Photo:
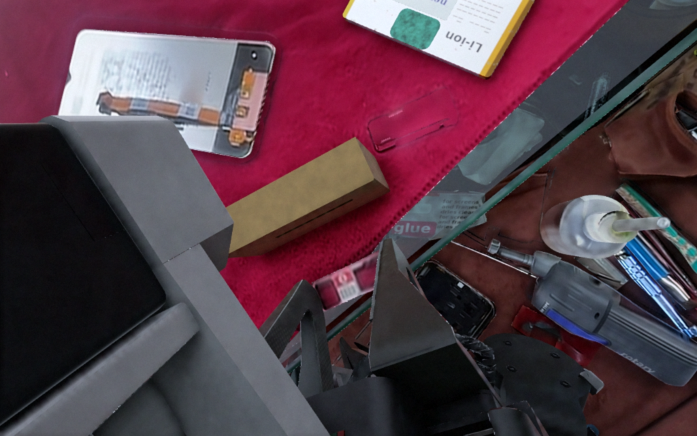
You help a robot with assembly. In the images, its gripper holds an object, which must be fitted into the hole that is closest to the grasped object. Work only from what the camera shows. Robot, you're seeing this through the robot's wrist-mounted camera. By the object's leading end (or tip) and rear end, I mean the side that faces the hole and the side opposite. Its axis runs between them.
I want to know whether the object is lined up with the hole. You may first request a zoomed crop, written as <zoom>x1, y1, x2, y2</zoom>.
<zoom>210, 160, 410, 360</zoom>
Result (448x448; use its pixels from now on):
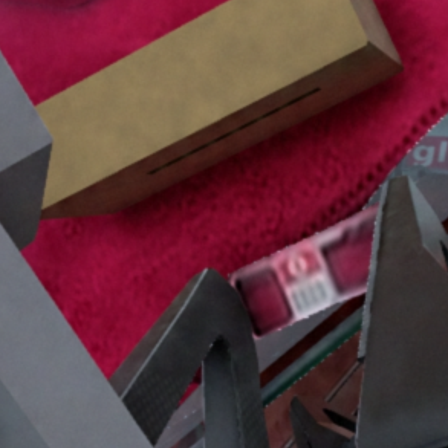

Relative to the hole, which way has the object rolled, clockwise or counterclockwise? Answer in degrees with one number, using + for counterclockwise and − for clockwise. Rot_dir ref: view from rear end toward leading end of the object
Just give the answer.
4

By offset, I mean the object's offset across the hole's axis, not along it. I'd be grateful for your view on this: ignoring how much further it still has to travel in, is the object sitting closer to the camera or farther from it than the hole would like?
closer

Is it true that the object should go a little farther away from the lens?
Yes

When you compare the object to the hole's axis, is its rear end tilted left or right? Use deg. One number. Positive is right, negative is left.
1

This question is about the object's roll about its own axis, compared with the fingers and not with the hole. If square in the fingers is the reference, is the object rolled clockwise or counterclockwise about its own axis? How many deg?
0 degrees
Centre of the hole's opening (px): [231, 132]
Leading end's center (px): [311, 232]
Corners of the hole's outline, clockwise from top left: [144, 174], [318, 87], [322, 88], [151, 174]
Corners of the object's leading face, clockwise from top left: [225, 272], [400, 190], [402, 189], [229, 271]
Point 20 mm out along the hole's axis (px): [267, 216]
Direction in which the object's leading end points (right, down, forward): [-0.41, -0.90, 0.15]
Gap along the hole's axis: 27.2 mm
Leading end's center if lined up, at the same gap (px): [280, 247]
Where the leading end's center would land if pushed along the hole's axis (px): [260, 113]
